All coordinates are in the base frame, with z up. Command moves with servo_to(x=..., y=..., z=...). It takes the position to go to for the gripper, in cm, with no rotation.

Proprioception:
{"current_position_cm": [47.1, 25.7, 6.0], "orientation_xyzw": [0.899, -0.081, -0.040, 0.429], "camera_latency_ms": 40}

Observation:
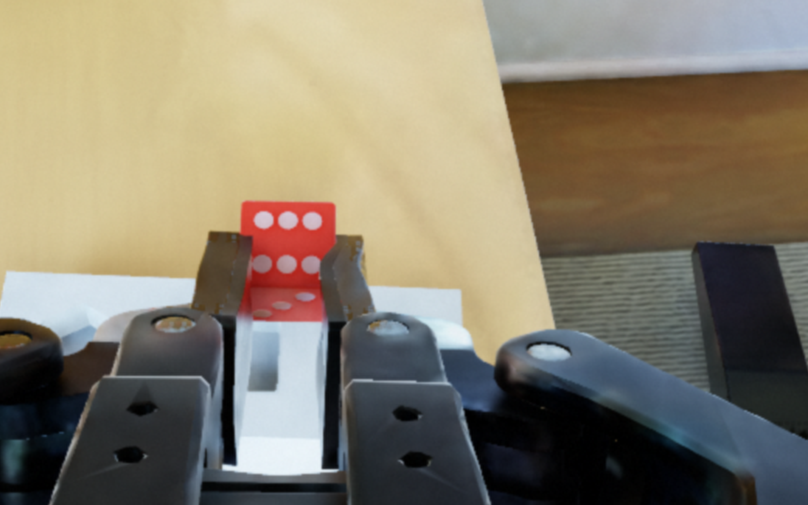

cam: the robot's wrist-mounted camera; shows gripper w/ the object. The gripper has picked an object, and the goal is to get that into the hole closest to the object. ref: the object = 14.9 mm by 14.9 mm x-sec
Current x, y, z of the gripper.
[47.1, 25.7, 6.0]

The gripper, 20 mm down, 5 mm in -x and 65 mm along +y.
servo_to(x=46.6, y=32.2, z=4.0)

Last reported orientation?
[0.899, -0.081, -0.040, 0.429]
